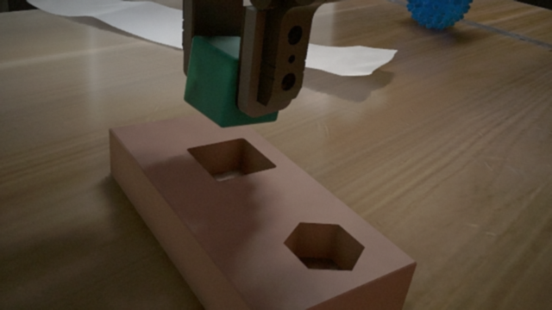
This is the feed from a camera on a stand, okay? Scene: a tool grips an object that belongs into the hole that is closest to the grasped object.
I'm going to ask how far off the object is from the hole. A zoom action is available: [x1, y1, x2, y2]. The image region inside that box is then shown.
[120, 30, 320, 230]
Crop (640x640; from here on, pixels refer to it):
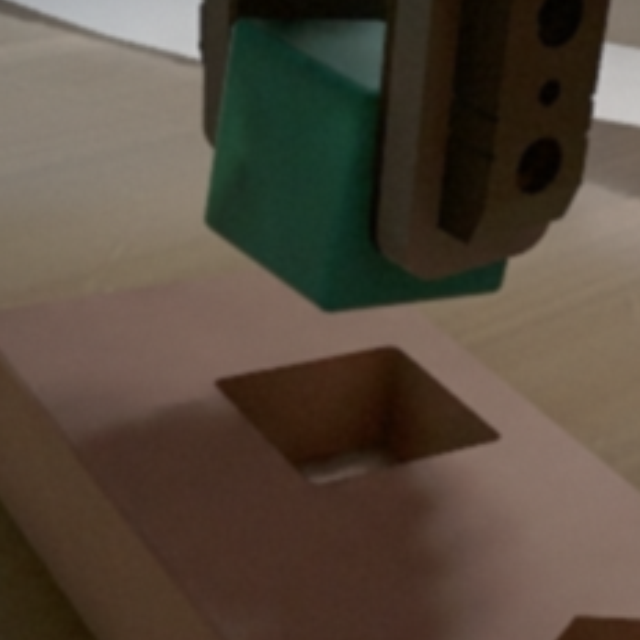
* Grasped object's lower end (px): (351, 261)
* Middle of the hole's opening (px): (356, 409)
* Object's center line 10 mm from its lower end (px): (367, 183)
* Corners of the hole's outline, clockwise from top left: (209, 380), (395, 344), (505, 438), (310, 485)
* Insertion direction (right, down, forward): [-0.12, 0.87, 0.48]
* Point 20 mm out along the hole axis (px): (369, 268)

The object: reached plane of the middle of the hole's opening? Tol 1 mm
No
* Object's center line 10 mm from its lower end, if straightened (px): (358, 183)
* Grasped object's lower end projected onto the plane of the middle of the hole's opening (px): (338, 425)

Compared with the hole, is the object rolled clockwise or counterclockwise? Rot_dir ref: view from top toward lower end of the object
Counterclockwise

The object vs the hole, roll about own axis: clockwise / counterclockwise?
Counterclockwise

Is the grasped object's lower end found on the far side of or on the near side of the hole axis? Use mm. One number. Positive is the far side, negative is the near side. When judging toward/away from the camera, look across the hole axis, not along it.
-4.4

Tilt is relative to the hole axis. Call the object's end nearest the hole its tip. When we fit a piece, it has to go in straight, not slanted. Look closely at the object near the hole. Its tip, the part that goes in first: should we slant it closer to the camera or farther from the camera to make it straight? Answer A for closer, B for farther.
B

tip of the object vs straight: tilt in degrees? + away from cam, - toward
-4°

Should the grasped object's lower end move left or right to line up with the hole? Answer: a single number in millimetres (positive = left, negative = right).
-2.1

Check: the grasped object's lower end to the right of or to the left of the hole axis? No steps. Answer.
Left

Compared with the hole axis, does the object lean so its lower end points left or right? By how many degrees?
Left, 6°

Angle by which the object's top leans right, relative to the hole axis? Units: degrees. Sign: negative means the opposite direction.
6
